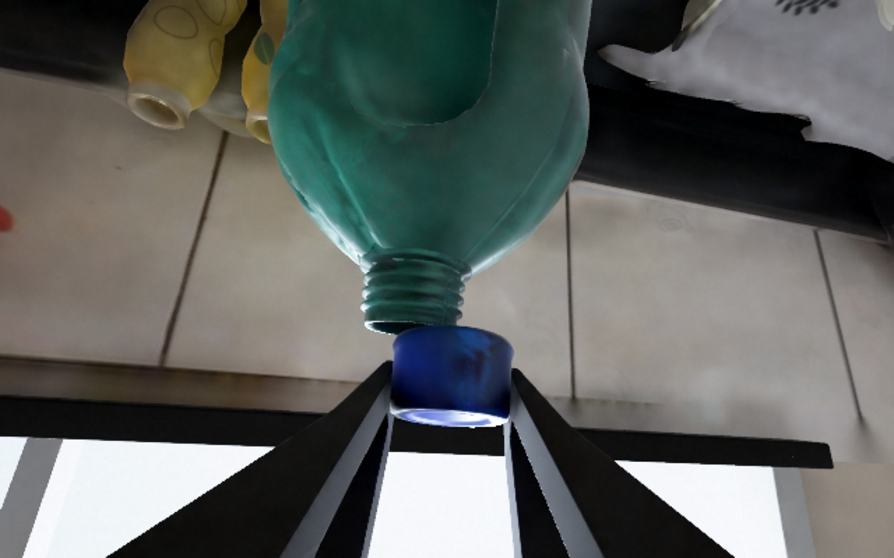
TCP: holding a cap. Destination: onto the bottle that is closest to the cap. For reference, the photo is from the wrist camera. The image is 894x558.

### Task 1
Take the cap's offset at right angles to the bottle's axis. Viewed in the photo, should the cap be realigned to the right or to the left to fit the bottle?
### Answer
Left

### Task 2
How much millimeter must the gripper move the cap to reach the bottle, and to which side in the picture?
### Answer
13 mm to the left

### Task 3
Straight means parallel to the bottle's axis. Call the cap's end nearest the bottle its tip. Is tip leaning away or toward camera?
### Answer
away

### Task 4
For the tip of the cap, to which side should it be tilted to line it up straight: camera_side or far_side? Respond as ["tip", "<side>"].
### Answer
["tip", "camera_side"]
